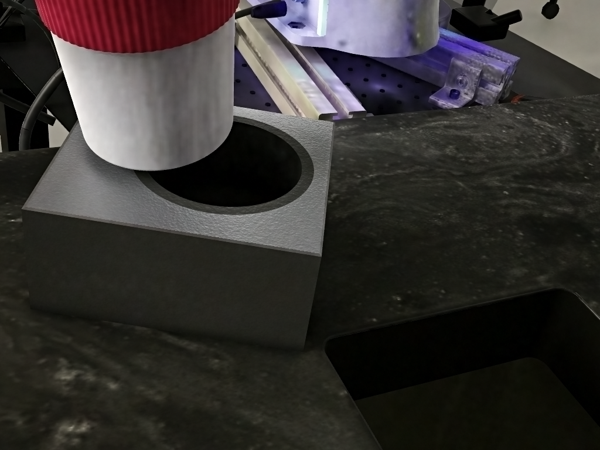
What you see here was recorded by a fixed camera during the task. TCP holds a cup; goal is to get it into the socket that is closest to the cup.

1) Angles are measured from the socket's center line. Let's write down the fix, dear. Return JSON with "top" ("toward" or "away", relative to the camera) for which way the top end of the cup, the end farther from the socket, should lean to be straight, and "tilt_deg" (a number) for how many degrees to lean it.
{"top": "away", "tilt_deg": 8}

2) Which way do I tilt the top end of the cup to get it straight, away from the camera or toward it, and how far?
Away from the camera, 8 degrees

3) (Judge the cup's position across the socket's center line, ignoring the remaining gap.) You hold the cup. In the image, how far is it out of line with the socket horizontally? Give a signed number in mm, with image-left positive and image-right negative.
+31 mm

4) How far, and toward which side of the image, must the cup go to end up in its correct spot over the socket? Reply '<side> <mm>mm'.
right 31mm

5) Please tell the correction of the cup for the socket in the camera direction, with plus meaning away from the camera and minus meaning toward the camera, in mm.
-10 mm

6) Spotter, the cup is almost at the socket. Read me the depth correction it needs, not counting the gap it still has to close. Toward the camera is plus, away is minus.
+10 mm

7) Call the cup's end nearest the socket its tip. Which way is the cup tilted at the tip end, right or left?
Right

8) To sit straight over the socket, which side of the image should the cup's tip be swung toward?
Left
